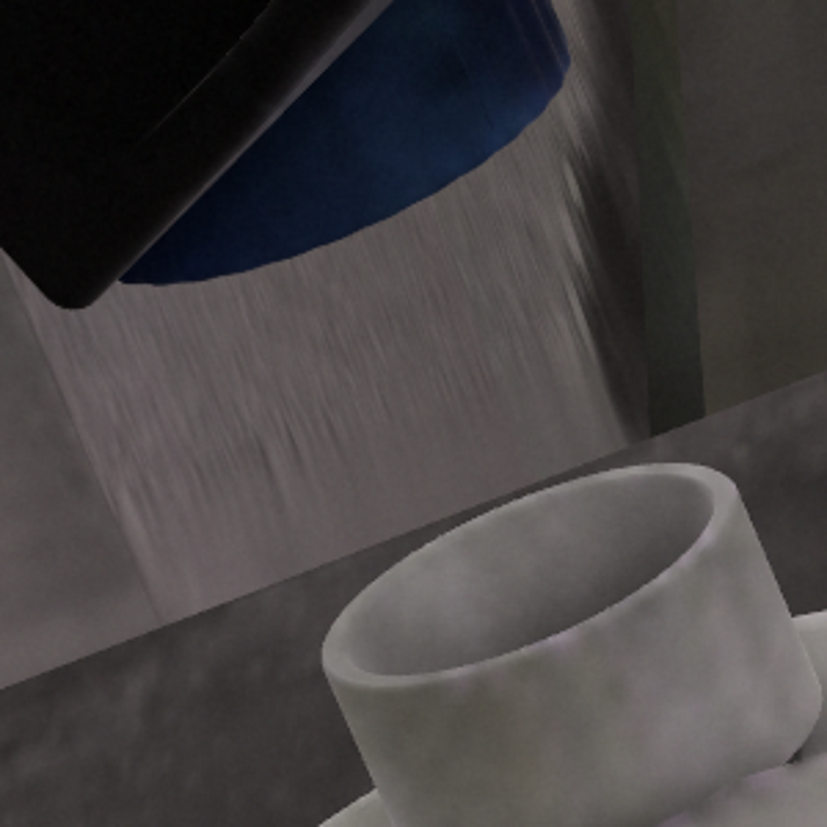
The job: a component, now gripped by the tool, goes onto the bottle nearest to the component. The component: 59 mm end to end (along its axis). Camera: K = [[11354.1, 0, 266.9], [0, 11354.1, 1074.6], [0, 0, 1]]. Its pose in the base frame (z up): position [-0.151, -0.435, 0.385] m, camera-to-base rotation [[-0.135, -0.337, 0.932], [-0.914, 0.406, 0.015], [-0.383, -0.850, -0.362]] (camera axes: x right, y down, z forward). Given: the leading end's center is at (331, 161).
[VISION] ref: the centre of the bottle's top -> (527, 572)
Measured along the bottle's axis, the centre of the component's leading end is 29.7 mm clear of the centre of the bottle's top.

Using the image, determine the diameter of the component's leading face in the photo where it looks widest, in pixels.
527 px
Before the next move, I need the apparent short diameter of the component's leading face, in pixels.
155 px
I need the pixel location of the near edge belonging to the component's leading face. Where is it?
(363, 235)
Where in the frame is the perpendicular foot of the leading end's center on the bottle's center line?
(332, 124)
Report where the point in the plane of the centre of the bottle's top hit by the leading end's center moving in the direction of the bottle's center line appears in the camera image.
(527, 613)
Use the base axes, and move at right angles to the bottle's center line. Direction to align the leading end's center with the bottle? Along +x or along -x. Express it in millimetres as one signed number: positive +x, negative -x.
6.6
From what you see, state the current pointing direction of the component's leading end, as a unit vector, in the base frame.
[0.00, 0.00, -1.00]
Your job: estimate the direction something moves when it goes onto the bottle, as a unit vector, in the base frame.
[0.00, 0.00, -1.00]
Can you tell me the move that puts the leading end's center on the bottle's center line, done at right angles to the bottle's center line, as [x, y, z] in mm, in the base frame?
[6.6, -1.1, 0.0]
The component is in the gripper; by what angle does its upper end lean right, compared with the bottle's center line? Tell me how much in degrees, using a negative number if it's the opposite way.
0
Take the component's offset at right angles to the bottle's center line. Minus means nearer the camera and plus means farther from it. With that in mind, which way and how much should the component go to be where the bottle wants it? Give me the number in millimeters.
+6.6 mm
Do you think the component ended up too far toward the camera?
Yes
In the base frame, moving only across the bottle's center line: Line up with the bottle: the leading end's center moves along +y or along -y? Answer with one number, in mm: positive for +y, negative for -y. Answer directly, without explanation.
-1.1
